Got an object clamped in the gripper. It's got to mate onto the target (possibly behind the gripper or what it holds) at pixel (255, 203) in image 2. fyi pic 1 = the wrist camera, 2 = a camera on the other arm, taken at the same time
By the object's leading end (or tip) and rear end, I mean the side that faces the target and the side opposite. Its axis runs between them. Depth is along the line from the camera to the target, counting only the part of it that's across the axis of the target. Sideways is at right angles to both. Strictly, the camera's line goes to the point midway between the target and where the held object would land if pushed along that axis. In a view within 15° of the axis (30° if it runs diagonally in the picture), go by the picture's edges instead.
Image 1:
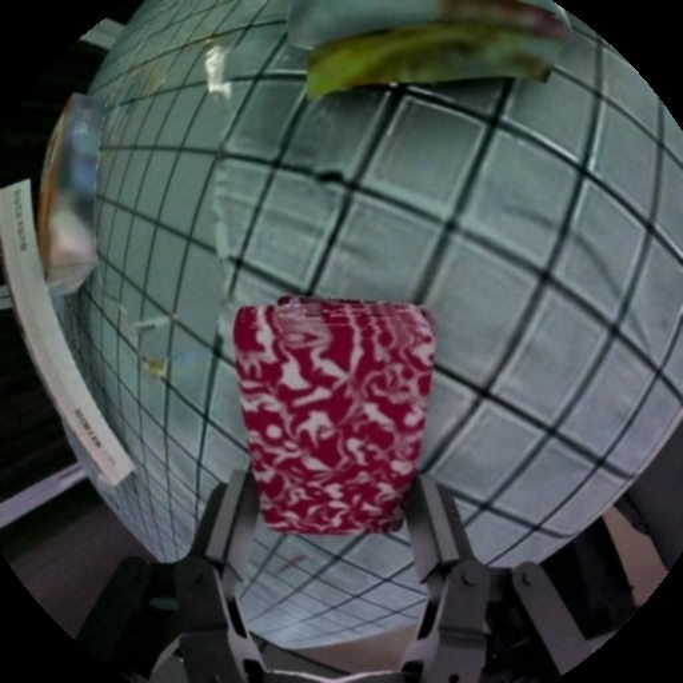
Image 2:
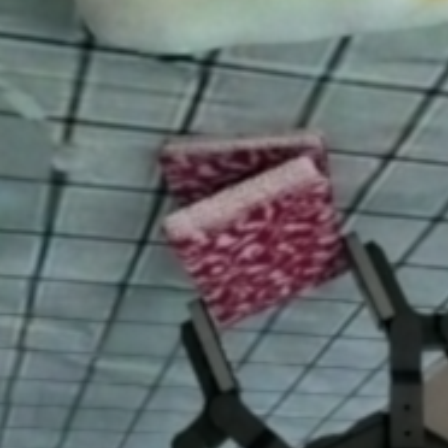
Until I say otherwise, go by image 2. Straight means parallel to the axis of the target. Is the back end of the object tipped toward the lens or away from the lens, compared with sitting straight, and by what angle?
Toward the lens, 4°
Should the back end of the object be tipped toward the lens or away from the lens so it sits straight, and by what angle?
Away from the lens, 4°
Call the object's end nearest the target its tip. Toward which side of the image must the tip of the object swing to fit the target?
Right
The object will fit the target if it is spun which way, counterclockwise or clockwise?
clockwise
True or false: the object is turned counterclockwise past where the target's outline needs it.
True
